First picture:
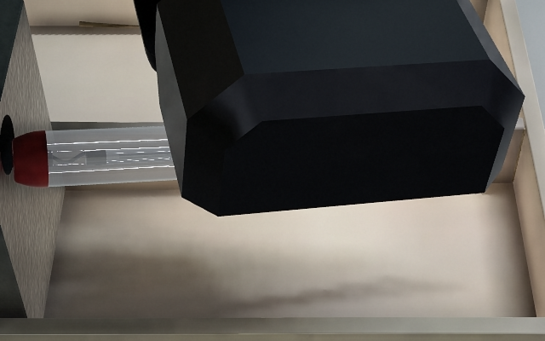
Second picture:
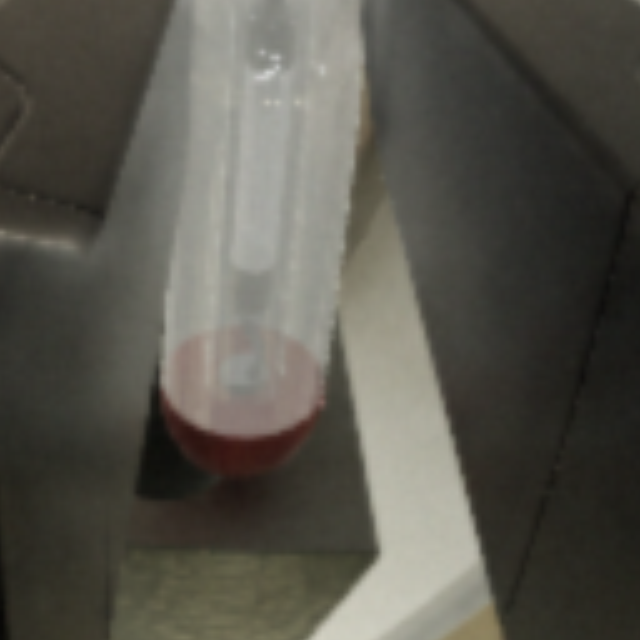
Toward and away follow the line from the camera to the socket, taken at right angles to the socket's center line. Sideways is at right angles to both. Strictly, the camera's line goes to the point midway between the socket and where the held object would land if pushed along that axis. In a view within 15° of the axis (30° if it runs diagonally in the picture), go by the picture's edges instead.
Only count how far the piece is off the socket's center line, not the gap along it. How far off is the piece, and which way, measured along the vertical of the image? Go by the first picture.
4.2 mm toward the bottom
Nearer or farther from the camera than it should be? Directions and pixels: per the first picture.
nearer
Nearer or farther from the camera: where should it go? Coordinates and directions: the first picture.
farther
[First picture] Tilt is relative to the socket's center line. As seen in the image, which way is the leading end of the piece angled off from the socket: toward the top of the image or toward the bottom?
bottom
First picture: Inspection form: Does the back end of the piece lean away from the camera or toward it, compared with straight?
The back end leans 15° away from the camera.
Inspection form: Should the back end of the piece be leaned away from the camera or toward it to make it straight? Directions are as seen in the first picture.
The back end should be leaned 15° toward the camera.
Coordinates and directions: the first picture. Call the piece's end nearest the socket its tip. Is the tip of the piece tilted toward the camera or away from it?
toward
